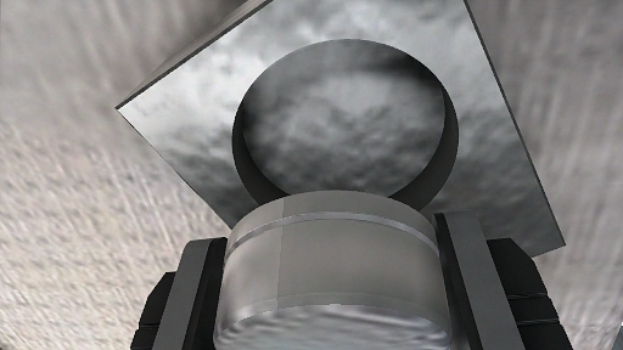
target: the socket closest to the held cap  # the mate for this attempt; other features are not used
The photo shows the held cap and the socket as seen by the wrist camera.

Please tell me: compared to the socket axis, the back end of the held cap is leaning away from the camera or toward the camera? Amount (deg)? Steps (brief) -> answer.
Leading end at (331, 254)
10 mm back along its center line: (333, 302)
If it were straight, that would be at (332, 294)
The difference has a component of 10.0 px away from the camera
At about 3.74 px/mm, that's 10.0 / 3.74 = 2.7 mm
Its back end leans asin(2.7 / 10) = 16° that way, so its leading end points toward the camera
Answer: away, 16°

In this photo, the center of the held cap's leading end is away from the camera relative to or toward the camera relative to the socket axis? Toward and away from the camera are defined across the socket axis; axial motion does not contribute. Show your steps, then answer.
Leading end at (331, 254), socket at (343, 153)
Gap along the axis ≈ 13.1 mm
Pushed straight in, it lands at (331, 212)
Its miss has a component of 59.1 px away from the camera
Scale that way ≈ 3.85 px/mm
Offset = 59.1 / 3.85 = 15.4 mm
Answer: away

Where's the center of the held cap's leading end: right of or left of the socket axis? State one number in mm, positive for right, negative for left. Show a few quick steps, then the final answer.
Leading end at (331, 254), socket at (343, 153)
Gap along the axis ≈ 13.1 mm
Pushed straight in, it lands at (331, 212)
Its miss has a component of 14.8 px left
Scale that way ≈ 4.69 px/mm
Offset = 14.8 / 4.69 = 3.2 mm
Answer: -3.2

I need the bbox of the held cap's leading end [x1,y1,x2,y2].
[227, 188, 437, 298]

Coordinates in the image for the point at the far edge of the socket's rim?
(345, 237)

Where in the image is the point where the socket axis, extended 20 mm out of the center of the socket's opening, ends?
(348, 214)

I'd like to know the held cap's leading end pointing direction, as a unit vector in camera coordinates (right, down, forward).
[0.00, -0.75, 0.66]
